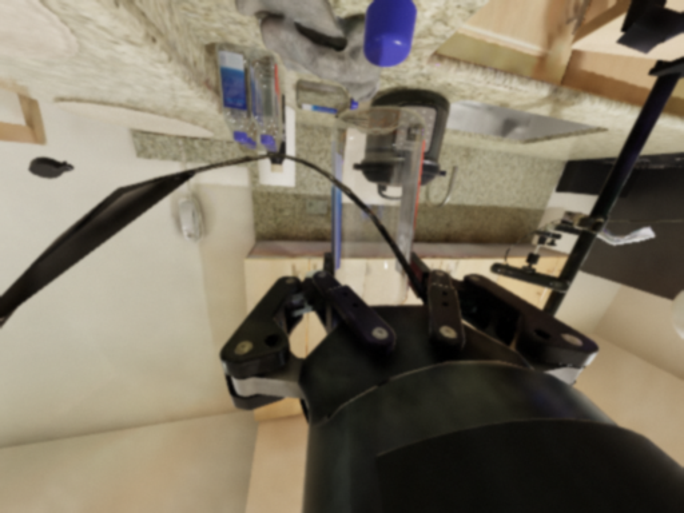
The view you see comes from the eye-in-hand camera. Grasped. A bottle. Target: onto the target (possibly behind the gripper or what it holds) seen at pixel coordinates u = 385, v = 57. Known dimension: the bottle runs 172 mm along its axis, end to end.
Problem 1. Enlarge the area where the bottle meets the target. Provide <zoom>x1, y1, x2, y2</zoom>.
<zoom>250, 0, 540, 290</zoom>
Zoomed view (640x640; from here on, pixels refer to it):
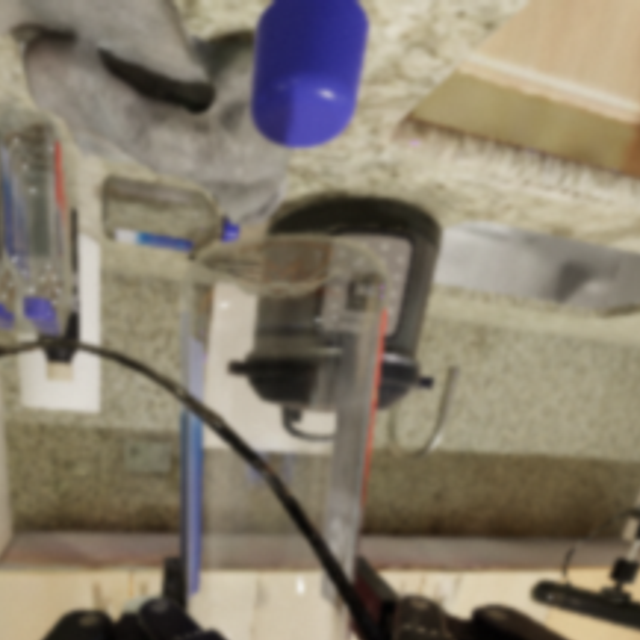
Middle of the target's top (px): (300, 126)
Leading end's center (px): (280, 265)
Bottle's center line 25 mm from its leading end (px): (275, 352)
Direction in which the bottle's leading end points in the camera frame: [0.01, -0.96, -0.28]
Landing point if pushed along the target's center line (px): (297, 117)
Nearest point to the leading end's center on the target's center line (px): (283, 269)
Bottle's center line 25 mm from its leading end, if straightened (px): (270, 352)

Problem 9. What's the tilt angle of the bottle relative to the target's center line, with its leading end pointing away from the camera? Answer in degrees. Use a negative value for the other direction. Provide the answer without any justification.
3

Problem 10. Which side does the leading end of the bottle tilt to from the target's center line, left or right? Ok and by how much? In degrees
4 degrees left

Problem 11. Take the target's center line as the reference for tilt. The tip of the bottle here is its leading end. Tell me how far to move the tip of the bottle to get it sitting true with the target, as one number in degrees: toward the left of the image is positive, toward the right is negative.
-4°

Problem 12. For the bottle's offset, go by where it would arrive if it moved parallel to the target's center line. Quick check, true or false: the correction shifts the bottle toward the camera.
False

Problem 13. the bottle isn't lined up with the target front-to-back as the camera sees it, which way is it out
forward, toward the camera

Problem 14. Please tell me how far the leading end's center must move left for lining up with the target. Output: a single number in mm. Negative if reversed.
-1.1
